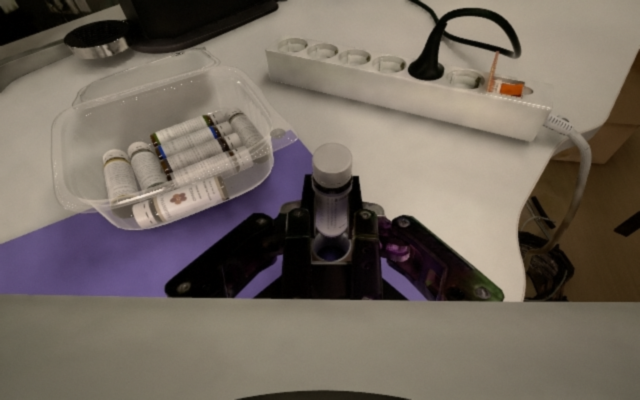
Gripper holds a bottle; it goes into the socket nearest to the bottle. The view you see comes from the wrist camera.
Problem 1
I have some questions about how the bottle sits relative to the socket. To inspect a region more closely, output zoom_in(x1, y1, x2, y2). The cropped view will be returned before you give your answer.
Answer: zoom_in(280, 100, 450, 270)
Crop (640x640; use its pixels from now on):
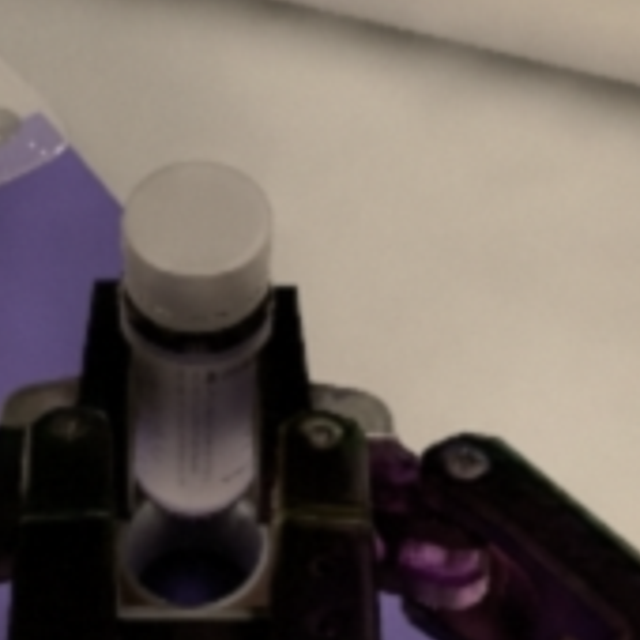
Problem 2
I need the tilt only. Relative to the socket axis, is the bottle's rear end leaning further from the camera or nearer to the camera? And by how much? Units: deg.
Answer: 7° nearer
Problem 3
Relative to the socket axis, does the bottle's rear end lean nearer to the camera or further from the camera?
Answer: nearer
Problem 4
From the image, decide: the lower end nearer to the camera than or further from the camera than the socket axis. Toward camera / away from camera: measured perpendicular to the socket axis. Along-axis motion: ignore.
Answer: further
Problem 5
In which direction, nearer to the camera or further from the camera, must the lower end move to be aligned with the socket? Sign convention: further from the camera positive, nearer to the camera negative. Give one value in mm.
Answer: -9.5
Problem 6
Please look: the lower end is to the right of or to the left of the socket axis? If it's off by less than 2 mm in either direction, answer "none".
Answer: none
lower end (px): x=194, y=467
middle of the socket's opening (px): x=194, y=543
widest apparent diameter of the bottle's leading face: 120 px
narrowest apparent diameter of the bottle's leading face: 106 px
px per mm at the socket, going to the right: 5.1
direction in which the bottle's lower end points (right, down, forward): [0.03, 0.52, 0.85]
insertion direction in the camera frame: [0.04, 0.62, 0.78]
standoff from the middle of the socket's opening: 12.6 mm
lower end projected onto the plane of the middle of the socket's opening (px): x=194, y=503
